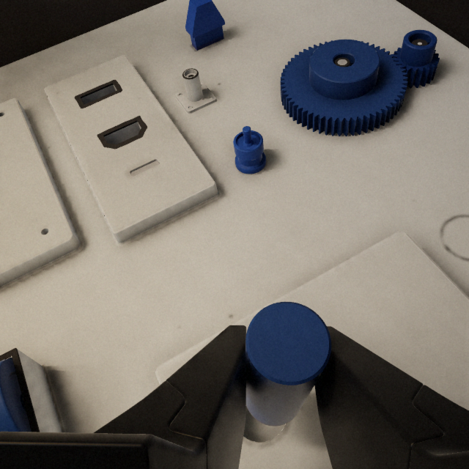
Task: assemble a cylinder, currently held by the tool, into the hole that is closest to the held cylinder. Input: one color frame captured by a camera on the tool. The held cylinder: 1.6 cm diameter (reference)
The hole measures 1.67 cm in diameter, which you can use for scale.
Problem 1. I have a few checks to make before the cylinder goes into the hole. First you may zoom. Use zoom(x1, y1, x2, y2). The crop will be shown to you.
zoom(150, 269, 350, 469)
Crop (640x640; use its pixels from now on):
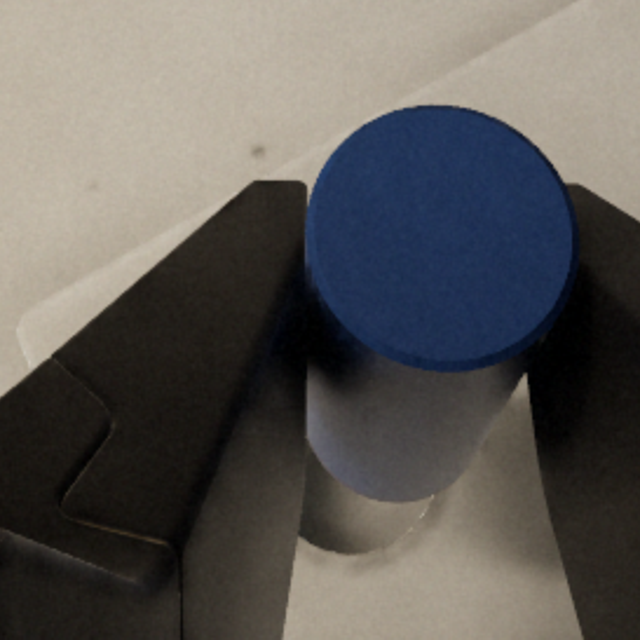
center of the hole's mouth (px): [350, 460]
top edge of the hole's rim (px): [348, 373]
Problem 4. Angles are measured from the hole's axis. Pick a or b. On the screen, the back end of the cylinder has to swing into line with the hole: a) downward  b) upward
b
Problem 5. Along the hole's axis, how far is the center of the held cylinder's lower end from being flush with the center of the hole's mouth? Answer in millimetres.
Unclear from nearly end-on: probably 14 to 30 mm. A look from the side would help.
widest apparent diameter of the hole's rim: 179 px
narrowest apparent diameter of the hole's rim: 169 px
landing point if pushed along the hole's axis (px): [402, 457]
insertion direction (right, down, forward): [0.11, 0.55, 0.83]
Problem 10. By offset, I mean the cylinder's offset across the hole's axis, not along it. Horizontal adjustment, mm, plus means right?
-5.0 mm
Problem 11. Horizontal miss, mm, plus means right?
5.0 mm
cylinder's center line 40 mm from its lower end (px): [430, 273]
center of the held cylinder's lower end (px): [393, 405]
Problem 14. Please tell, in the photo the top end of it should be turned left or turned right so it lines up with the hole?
left
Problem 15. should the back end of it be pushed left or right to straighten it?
left
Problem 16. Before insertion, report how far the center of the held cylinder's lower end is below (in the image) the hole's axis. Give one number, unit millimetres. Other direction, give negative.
-0.2
